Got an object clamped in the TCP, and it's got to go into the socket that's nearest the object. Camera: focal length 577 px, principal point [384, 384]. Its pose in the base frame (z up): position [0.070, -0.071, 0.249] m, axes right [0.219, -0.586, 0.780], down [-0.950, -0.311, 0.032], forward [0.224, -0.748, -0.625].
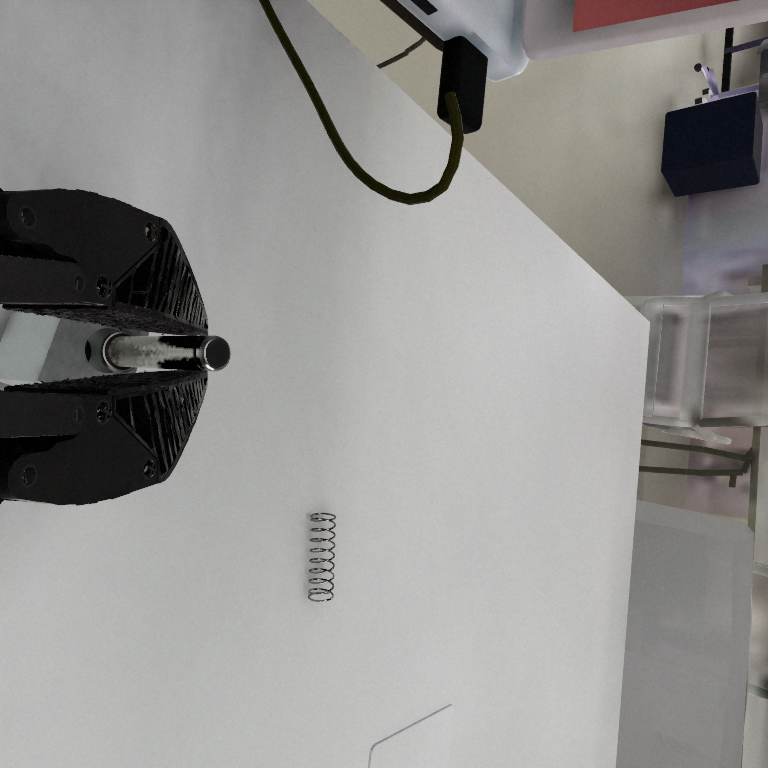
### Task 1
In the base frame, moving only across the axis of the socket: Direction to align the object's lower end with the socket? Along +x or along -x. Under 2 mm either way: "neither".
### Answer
neither
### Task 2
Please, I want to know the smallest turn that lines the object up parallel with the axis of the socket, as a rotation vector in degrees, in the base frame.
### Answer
[-1, 1, 0]
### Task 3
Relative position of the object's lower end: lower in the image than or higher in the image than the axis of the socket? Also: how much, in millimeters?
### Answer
lower, 0.4 mm
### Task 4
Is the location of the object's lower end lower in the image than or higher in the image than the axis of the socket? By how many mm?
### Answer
lower, 0.4 mm
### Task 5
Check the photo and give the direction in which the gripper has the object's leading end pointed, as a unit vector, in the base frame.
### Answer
[0.01, 0.01, -1.00]
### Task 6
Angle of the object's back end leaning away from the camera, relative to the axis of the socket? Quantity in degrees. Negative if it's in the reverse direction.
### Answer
1
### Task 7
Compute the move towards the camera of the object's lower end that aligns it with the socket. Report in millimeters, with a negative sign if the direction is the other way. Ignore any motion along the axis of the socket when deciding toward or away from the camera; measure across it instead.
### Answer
3.7
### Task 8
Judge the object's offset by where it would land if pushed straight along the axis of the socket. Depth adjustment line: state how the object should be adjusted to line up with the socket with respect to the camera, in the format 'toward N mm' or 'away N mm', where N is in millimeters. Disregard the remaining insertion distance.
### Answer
toward 3.7 mm
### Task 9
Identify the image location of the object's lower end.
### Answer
[119, 351]
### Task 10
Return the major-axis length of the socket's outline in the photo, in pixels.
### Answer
45 px
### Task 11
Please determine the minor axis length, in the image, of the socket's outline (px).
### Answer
44 px
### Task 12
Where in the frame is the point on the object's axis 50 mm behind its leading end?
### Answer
[202, 353]
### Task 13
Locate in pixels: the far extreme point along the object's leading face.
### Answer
[139, 351]
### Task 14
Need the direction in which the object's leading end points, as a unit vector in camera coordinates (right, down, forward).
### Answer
[-0.79, -0.05, 0.62]
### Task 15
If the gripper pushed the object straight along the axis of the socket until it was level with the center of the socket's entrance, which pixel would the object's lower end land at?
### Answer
[118, 351]
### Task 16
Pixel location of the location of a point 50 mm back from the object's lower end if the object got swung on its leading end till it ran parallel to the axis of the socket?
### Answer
[201, 351]
